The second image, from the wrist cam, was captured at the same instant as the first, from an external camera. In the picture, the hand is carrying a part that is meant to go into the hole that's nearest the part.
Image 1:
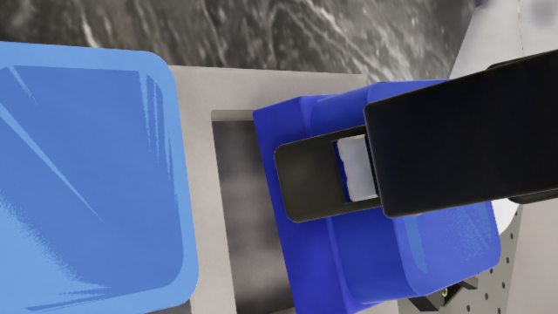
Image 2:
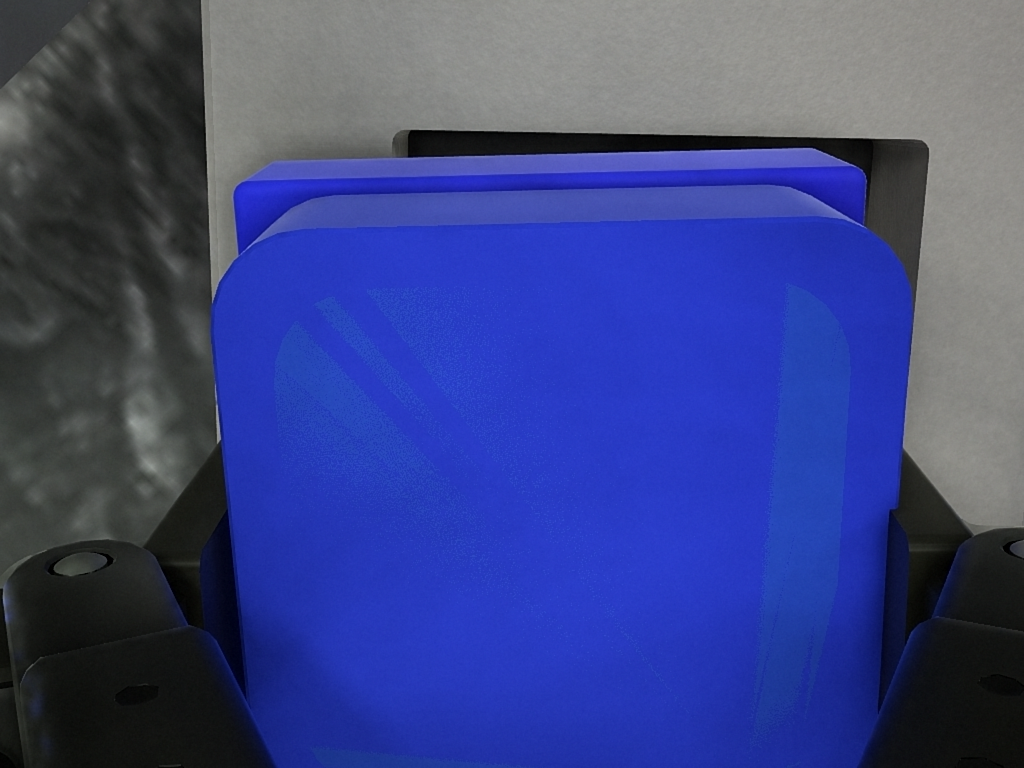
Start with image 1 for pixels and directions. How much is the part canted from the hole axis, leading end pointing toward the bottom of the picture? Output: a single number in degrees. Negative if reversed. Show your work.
Leading end at (334,202)
10 mm back along its center line: (360,197)
If it were straight, that would be at (361,199)
The difference has a component of 2.3 px toward the top of the picture
At about 3.22 px/mm, that's 2.3 / 3.22 = 0.7 mm
Its tail end leans asin(0.7 / 10) = 4° that way, so its leading end points toward the bottom of the picture
=> 4
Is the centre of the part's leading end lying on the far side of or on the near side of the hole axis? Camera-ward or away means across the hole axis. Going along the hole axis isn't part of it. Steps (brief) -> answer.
Image 1: leading end at (334,202), hole at (292,212)
Image 2: leading end at (547,418), hole at (649,396)
Let g be the gap along the axis, d the offset away from image 1's camera, and s the offset downward in image 1
s ≈ -1.4 mm
In image 1 it looks 13.7 mm out along the axis: 0.8 g + 0.6 d = 13.7
In image 2 it looks -12.2 mm across the axis (right is positive): -0.88 d + 0.47 s = -12.2
Solving: g = 7.3 mm, d = 13.1 mm
=> Far side
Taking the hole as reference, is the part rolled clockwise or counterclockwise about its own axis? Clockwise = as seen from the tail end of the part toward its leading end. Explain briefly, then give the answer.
Across its leading end, its midline runs from (313,105) to (356,300)
Matched to the hole, that would run from (315,105) to (354,301)
So it's rolled about 2° counterclockwise
=> Counterclockwise
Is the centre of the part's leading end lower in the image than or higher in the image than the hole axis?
Higher
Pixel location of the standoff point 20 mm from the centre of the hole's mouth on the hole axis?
(345,205)
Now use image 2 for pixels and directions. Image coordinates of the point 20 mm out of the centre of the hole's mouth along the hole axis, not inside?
(670,438)
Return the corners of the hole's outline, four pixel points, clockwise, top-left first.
(392,129), (930,139), (883,639), (393,631)
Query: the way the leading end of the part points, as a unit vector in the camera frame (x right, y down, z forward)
[-0.01, -0.29, 0.96]
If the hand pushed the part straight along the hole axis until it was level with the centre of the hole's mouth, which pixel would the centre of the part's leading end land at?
(545,404)
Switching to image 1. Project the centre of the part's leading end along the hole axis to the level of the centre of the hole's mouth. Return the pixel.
(316,205)
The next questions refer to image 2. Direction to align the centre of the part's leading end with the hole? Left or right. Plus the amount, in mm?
Right, 13.2 mm
